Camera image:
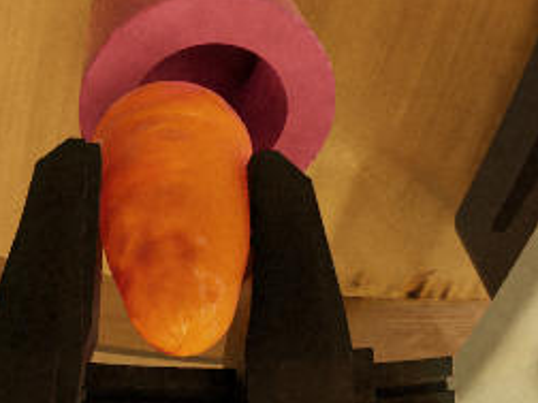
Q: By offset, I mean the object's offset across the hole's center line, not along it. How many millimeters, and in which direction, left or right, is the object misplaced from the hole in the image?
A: 9.8 mm, left
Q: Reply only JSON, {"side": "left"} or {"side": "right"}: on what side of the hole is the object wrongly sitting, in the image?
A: {"side": "left"}
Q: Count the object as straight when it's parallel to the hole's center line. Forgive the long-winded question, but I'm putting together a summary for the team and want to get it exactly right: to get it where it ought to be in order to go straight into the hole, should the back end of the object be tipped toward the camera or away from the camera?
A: Away
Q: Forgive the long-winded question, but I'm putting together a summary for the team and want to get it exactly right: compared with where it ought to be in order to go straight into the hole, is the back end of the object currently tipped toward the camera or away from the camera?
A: Toward
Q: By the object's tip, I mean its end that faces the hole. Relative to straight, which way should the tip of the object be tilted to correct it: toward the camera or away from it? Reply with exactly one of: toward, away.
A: toward
